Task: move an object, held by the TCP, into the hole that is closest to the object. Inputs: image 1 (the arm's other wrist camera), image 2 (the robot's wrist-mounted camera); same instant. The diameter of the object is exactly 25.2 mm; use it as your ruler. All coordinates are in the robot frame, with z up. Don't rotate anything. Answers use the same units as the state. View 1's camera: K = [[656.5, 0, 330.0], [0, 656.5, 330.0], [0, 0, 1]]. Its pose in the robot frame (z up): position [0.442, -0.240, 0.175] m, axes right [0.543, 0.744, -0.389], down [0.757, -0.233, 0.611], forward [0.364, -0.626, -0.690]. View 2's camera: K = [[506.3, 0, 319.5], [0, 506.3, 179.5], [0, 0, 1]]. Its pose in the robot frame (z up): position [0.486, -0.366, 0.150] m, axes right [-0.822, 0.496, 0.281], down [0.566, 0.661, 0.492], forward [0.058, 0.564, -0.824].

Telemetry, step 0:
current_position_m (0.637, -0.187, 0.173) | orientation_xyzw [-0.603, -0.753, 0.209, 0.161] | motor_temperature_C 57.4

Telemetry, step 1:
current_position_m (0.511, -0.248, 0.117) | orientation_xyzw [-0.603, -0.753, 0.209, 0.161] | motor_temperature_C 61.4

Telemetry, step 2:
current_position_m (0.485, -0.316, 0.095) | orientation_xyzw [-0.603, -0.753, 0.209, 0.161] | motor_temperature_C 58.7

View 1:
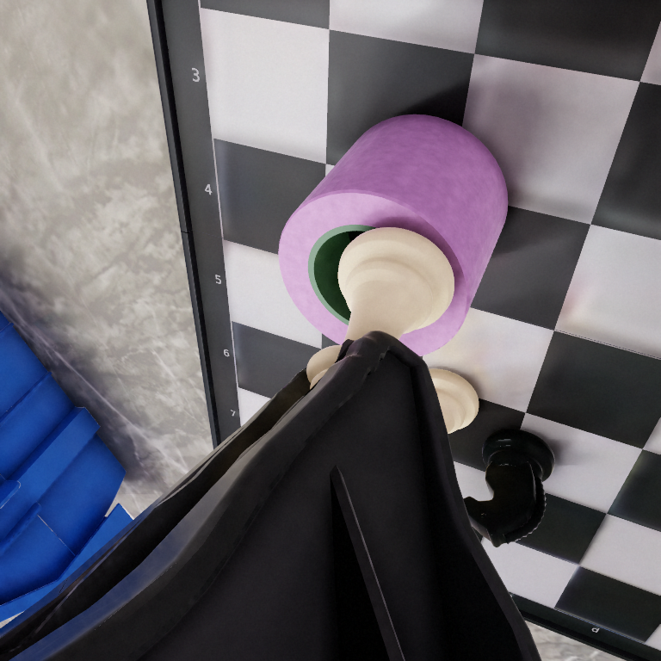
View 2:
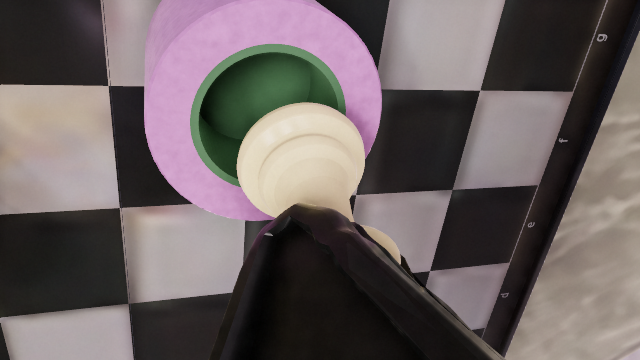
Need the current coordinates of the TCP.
(0.485, -0.316, 0.095)
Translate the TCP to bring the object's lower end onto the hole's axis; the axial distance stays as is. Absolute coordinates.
(0.485, -0.325, 0.095)
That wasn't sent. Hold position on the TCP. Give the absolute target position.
(0.485, -0.316, 0.095)
